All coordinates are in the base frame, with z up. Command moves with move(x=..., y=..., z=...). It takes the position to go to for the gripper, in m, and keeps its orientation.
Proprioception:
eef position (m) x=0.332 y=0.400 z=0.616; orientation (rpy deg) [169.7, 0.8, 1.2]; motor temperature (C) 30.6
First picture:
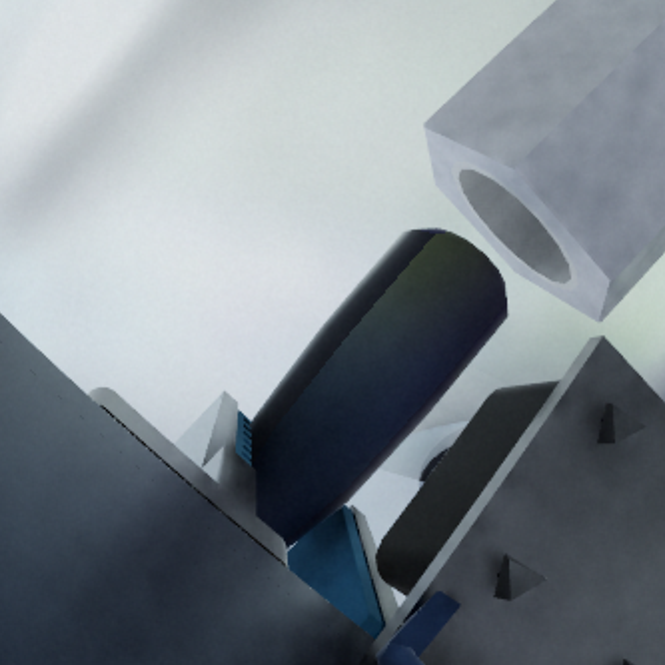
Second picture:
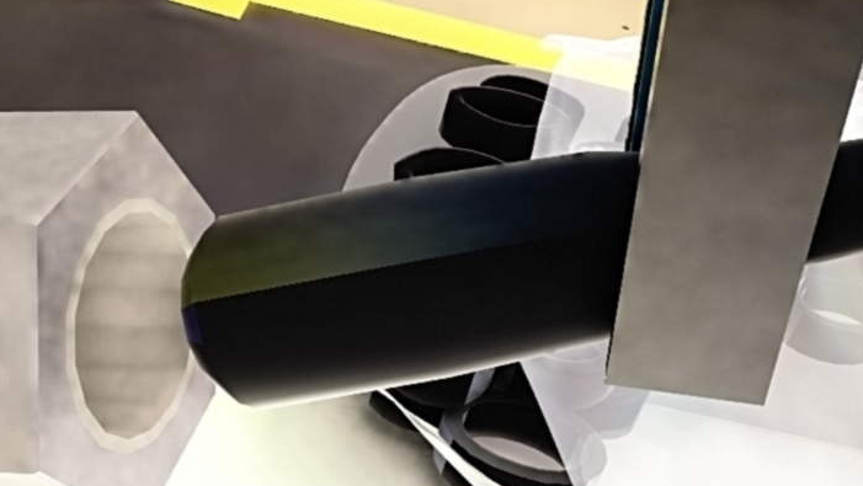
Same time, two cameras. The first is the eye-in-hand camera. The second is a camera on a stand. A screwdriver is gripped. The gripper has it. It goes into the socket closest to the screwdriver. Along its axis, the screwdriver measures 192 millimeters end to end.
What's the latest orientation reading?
[169.7, 0.8, 1.2]
